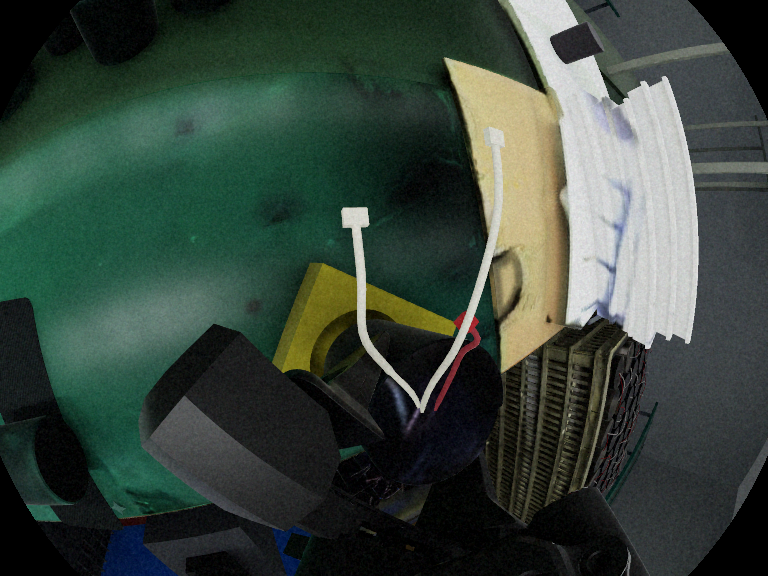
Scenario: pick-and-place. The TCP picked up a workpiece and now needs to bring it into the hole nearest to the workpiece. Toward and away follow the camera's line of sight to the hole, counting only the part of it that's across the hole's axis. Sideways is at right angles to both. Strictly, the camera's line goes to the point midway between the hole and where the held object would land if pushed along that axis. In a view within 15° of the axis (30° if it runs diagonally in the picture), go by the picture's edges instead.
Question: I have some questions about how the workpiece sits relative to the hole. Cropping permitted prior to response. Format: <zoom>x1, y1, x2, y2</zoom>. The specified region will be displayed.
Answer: <zoom>260, 210, 620, 570</zoom>
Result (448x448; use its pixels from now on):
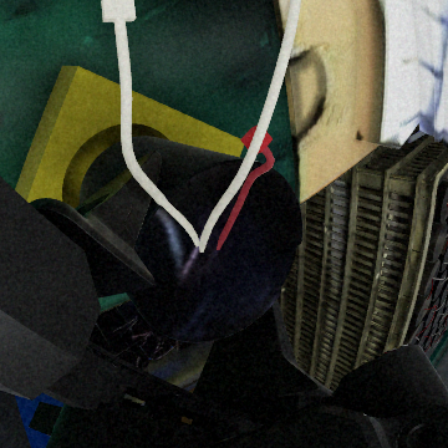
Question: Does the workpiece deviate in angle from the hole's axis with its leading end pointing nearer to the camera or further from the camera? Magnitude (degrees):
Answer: 9° further
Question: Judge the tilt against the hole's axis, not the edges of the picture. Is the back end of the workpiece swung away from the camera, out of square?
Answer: No
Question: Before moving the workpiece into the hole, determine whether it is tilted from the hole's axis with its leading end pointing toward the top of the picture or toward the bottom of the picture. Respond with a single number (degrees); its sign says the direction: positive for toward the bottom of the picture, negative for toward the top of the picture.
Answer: 0
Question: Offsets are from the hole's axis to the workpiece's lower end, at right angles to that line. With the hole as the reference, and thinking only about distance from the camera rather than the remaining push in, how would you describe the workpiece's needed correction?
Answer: Closer to the camera
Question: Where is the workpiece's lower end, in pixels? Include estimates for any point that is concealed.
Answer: (140, 197)
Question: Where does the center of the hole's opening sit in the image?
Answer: (126, 188)
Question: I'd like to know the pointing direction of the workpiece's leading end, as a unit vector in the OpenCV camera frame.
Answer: [-0.37, 0.02, 0.93]
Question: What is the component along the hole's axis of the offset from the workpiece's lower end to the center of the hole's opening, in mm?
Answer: 9.0
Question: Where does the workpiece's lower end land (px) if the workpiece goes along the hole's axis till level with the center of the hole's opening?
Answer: (134, 193)
